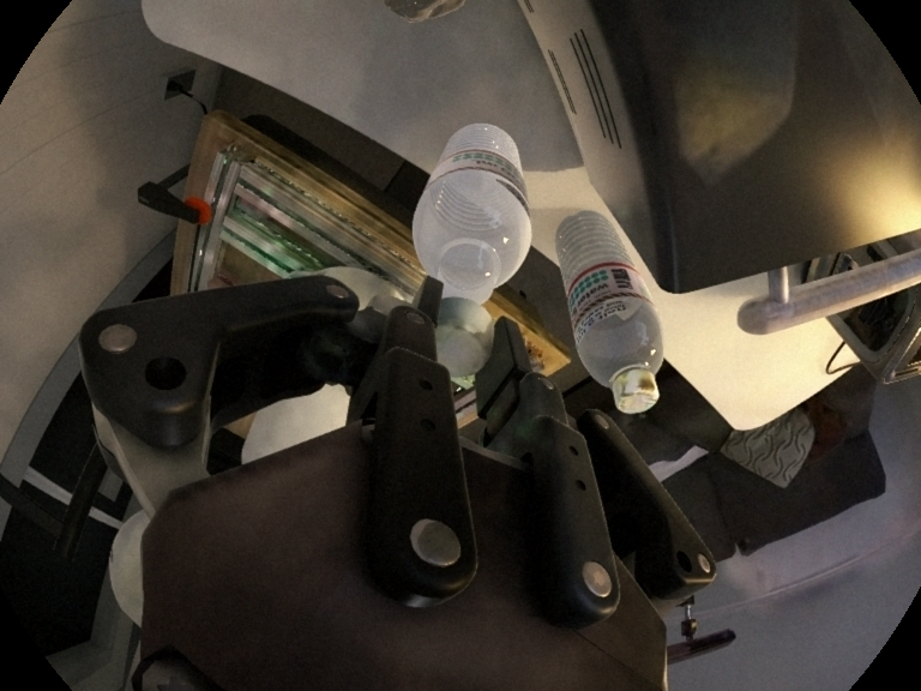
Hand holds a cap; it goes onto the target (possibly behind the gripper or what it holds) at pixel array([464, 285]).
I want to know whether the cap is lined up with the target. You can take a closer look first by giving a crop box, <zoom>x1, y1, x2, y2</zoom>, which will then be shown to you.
<zoom>400, 240, 540, 380</zoom>
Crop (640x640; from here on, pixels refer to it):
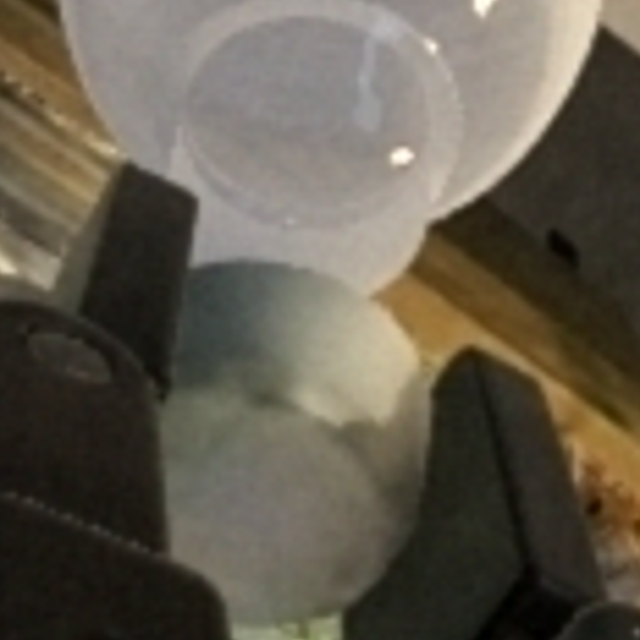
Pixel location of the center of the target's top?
[295, 209]
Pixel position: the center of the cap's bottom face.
[263, 399]
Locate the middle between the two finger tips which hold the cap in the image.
[276, 366]
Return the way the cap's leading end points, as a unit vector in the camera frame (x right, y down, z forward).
[0.15, -0.66, 0.74]
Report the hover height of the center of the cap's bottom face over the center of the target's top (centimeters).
2.35 cm
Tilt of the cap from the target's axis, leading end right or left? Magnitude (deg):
right, 4.3 degrees
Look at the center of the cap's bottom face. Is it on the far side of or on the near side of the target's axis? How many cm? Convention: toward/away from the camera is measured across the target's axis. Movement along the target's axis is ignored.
far side, 0.16 cm
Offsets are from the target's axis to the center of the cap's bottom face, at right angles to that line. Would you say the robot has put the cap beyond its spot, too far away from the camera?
Yes
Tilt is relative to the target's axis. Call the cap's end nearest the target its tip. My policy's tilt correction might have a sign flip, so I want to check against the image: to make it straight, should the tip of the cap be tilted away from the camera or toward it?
The tip should be tilted toward the camera.
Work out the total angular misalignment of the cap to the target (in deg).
6.4 degrees
